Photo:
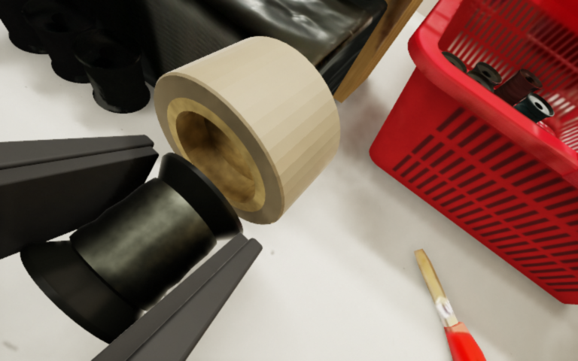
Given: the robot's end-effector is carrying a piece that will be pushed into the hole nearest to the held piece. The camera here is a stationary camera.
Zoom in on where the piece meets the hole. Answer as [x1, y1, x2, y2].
[30, 60, 320, 350]
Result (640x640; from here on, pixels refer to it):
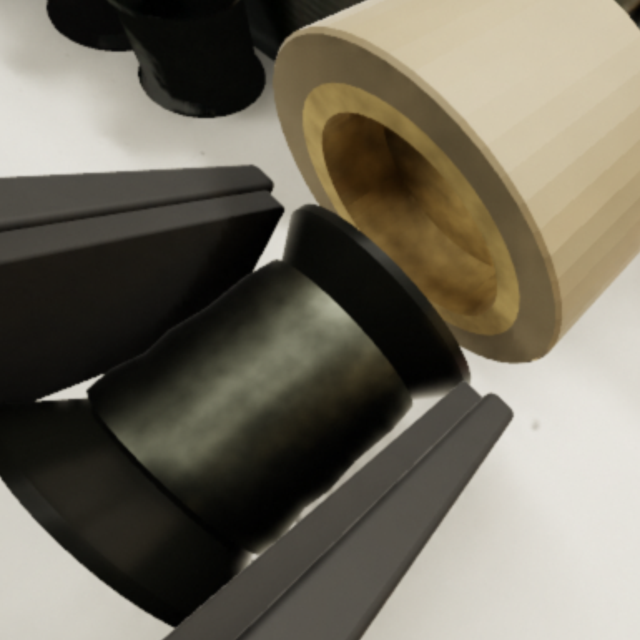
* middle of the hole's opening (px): (406, 223)
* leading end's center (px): (383, 303)
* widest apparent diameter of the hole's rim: 250 px
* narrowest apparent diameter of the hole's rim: 99 px
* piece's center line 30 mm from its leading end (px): (156, 491)
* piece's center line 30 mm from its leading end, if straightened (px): (153, 491)
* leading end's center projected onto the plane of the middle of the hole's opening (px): (431, 264)
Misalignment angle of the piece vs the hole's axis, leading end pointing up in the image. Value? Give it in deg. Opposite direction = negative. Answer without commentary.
0
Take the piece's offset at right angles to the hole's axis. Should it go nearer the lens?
Yes
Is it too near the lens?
No
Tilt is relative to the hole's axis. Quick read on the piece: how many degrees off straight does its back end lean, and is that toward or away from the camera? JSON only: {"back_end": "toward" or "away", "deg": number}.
{"back_end": "away", "deg": 3}
